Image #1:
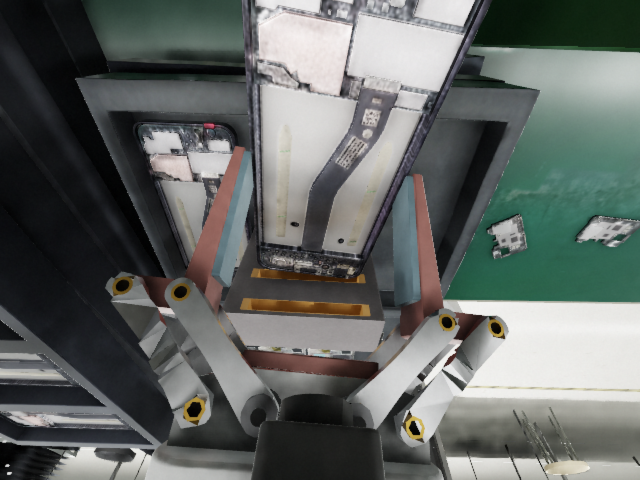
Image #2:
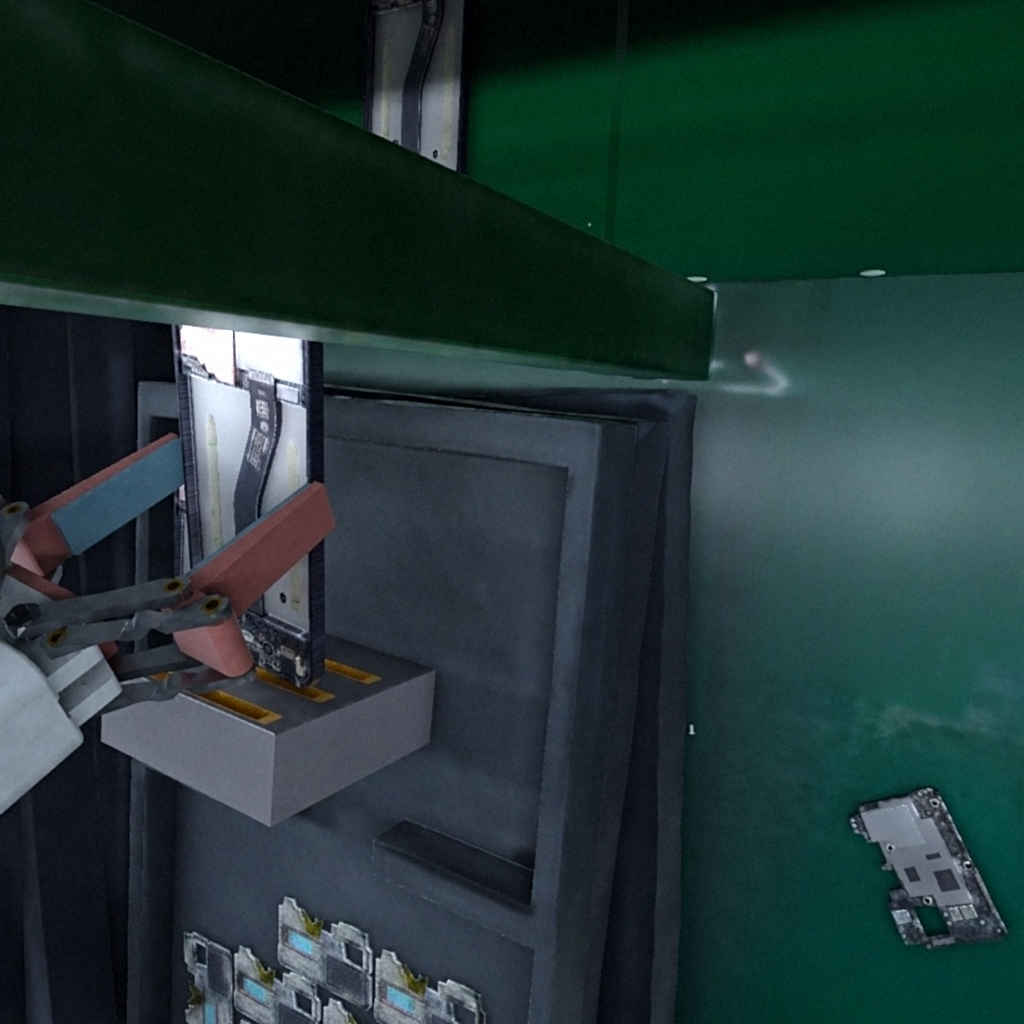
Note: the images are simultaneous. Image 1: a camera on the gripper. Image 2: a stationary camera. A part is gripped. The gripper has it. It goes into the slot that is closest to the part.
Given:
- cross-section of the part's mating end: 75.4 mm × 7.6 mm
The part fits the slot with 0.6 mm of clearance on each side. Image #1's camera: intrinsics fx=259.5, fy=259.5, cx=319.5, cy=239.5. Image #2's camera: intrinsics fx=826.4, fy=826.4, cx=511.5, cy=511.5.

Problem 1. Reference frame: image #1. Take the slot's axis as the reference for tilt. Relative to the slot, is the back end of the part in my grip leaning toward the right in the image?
Yes
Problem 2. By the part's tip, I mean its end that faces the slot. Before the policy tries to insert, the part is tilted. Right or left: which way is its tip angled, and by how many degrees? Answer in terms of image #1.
Left, 5.7 degrees
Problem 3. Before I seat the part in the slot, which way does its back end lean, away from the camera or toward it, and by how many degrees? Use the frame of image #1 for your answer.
Toward the camera, by 11.9 degrees.
